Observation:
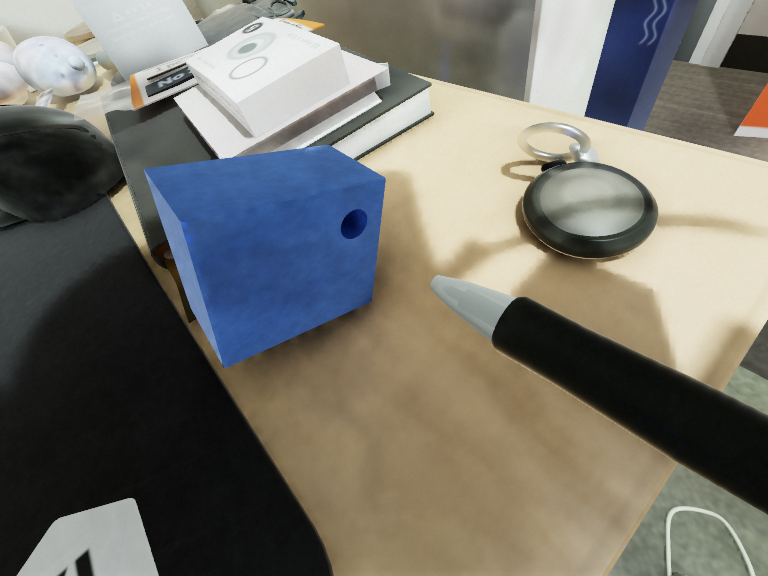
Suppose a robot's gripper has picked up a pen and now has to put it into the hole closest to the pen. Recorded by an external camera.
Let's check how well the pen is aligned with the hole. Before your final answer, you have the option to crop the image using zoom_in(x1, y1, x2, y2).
zoom_in(290, 110, 660, 480)
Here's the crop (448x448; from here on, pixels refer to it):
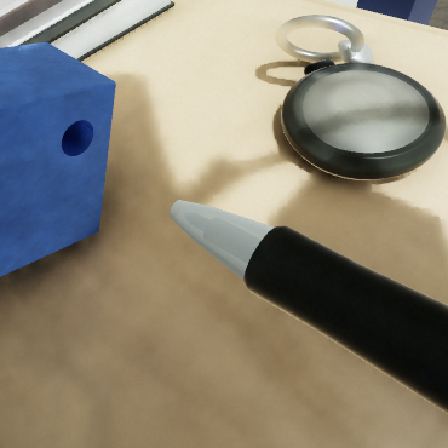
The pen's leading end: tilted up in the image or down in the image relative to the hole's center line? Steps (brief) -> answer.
Leading end at [176, 209]
30 mm back along its center line: [349, 303]
If it were straight, that would be at [333, 327]
The difference has a component of 28.8 px up in the image
At about 7.46 px/mm, that's 28.8 / 7.46 = 3.9 mm
Its rear end leans asin(3.9 / 30) = 7° that way, so its leading end points down in the image
=> down
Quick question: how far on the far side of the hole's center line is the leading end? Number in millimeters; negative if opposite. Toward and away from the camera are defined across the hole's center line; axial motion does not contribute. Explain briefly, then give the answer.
Leading end at [176, 209], hole at [77, 138]
Gap along the axis ≈ 30.6 mm
Pushed straight in, it lands at [75, 133]
Its miss has a component of 5.0 px closer to the camera
Scale that way ≈ 3.25 px/mm
Offset = 5.0 / 3.25 = 1.5 mm
=> -1.5
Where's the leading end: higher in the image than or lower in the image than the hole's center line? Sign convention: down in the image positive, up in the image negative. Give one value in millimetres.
-0.5
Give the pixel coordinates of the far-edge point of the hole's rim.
[88, 146]
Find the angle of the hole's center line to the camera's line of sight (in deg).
46
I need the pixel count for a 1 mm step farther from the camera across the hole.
3.2
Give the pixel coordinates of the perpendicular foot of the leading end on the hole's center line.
[177, 213]
